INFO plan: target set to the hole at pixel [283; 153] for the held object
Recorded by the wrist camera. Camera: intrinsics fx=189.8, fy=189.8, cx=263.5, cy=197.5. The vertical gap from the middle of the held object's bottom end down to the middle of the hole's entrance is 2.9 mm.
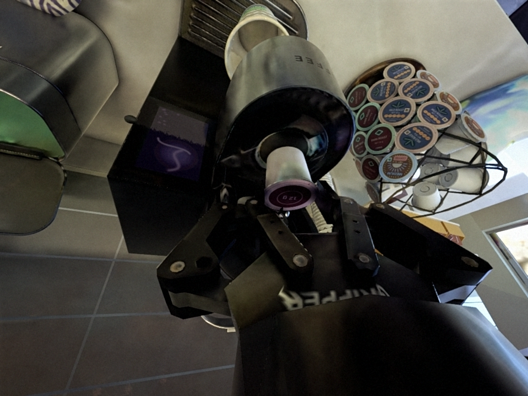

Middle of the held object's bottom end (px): [285, 159]
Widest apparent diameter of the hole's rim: 56 px
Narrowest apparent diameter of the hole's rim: 40 px
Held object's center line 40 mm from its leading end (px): [289, 193]
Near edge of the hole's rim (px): [280, 131]
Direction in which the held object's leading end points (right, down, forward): [-0.03, -0.85, 0.52]
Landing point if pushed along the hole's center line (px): [284, 157]
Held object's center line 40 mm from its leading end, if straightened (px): [289, 193]
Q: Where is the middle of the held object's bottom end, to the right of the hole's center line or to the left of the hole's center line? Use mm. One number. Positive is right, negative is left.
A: 0
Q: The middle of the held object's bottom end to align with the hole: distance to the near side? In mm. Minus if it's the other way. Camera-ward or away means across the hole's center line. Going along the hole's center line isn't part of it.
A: 6
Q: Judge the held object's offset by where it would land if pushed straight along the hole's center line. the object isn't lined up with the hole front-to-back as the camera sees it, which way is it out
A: back, away from the camera
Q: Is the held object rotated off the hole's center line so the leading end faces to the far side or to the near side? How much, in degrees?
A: 0°
